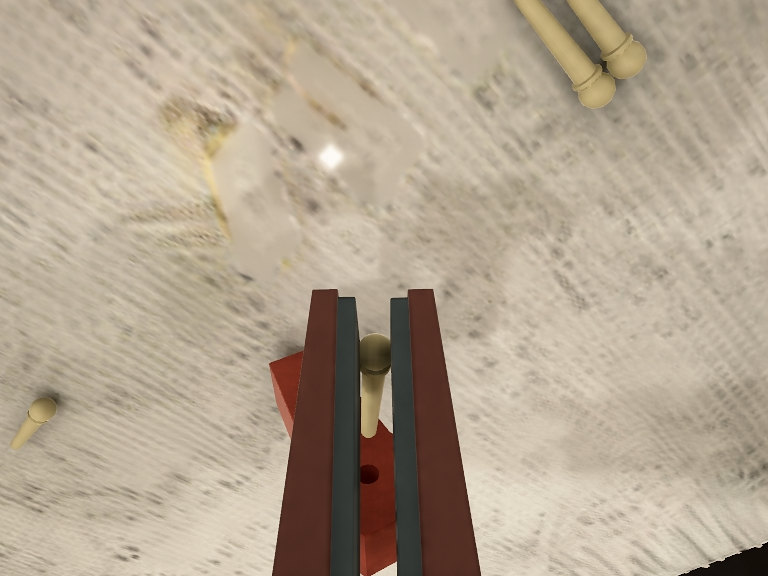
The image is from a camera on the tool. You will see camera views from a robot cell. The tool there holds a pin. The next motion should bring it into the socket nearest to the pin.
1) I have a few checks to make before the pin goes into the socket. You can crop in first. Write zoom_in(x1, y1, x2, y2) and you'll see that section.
zoom_in(260, 300, 450, 490)
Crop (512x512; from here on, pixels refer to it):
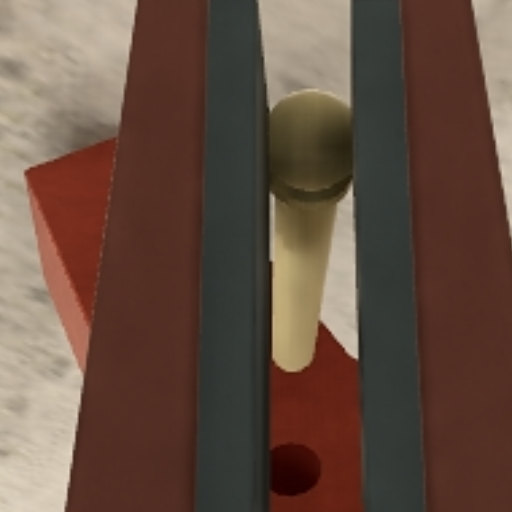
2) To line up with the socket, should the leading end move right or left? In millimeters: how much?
Left, 0.6 mm
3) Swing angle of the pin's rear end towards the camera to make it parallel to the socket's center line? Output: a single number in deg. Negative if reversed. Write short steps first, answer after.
If it were straight, the pin would be seen about 39° from end-on
It's seen about 35° from end-on
Its rear end leans 39 - 35 = 4° towards the camera, so its leading end points away from the camera
=> -4
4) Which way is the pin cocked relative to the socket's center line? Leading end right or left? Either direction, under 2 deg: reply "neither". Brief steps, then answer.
Leading end at (291,359)
30 mm back along its center line: (313,109)
If it were straight, that would be at (278,87)
The difference has a component of 33.7 px right
At about 14.05 px/mm, that's 33.7 / 14.05 = 2.4 mm
Its rear end leans asin(2.4 / 30) = 5° that way, so its leading end points left
=> Left
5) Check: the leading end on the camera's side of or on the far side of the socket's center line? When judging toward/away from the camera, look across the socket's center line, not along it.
Far side
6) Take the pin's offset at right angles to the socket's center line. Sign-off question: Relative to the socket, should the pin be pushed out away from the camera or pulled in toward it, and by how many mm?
In toward the camera, 5.5 mm
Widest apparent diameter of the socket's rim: 62 px
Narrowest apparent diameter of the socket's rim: 52 px
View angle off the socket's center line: 35 deg
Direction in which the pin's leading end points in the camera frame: [-0.07, 0.76, 0.65]
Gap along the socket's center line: 7.1 mm
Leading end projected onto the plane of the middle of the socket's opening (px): (294,413)
